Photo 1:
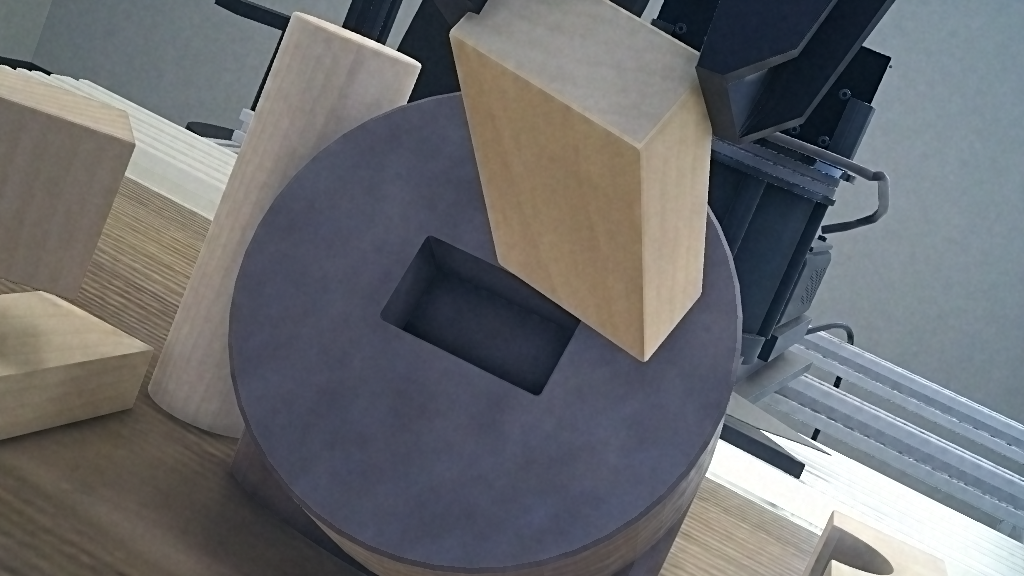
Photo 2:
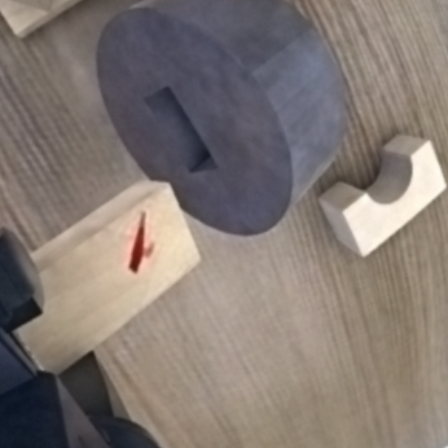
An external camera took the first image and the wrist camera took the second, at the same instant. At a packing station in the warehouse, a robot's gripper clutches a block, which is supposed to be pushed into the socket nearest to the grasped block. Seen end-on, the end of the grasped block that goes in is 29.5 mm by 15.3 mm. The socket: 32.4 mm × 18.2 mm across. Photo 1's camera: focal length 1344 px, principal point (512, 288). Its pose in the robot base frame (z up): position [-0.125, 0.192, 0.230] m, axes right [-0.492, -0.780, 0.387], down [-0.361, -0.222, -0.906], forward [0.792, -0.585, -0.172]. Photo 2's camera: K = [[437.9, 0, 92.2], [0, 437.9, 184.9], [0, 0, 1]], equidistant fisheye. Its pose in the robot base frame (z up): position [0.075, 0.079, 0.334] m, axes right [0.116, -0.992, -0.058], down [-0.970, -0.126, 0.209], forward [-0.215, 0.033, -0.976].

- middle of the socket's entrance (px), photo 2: (180, 132)
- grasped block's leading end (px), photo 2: (172, 219)
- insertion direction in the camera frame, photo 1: [0.07, 0.37, 0.93]
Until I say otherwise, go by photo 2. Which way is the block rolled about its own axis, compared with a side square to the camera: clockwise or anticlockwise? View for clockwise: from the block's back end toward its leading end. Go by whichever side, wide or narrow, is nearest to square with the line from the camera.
clockwise
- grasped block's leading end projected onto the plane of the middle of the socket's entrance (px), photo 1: (599, 330)
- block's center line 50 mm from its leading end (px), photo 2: (45, 314)
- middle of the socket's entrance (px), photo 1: (482, 313)
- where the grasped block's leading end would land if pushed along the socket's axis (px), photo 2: (219, 178)
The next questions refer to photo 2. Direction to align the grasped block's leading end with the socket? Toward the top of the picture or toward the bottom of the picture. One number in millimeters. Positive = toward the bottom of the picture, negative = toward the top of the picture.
-20.9
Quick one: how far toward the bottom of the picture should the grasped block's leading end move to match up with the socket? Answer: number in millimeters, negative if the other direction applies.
-20.9
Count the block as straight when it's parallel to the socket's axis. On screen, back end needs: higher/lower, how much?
Lower, 2°
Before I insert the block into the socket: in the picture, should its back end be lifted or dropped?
Dropped
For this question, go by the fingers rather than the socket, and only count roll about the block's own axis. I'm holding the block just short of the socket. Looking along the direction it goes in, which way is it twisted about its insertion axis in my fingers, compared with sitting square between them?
Clockwise
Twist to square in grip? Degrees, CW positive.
-11°
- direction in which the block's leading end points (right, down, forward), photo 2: [0.77, -0.51, 0.38]
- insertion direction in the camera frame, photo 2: [0.76, -0.56, 0.32]
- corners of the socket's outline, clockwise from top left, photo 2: (143, 98), (168, 85), (218, 168), (190, 173)
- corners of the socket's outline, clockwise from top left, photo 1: (428, 233), (587, 309), (539, 397), (377, 317)
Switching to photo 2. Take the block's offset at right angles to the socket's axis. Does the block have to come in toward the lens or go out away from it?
out
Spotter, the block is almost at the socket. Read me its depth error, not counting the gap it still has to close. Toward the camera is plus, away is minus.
+1.3 mm
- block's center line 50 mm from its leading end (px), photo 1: (585, 98)
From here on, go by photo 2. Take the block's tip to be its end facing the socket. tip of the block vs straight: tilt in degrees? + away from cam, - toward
+4°
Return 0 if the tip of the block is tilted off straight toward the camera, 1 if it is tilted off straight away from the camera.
1
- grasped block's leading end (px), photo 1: (598, 279)
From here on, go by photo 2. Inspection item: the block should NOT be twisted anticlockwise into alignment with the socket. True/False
False
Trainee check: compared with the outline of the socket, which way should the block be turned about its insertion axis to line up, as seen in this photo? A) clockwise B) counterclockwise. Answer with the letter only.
B
